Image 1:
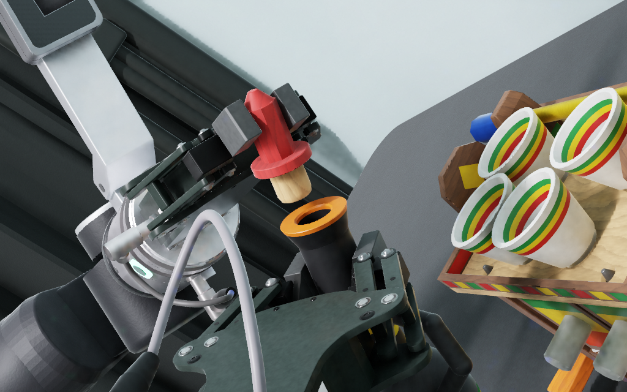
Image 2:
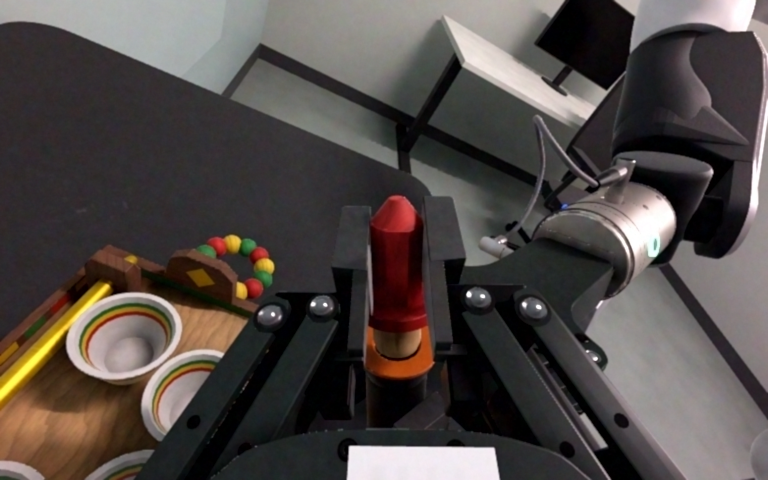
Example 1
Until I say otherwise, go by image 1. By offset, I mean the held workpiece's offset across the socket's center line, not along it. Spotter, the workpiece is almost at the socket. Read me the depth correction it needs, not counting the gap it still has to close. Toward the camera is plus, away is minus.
+7.1 mm
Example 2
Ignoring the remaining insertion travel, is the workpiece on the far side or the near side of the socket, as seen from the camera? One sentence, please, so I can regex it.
It is on the far side.
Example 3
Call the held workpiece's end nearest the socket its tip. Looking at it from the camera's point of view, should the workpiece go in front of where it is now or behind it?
front
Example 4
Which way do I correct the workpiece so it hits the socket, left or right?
right
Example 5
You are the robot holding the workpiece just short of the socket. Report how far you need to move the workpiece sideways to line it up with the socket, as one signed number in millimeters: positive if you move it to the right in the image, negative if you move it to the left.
+3.0 mm
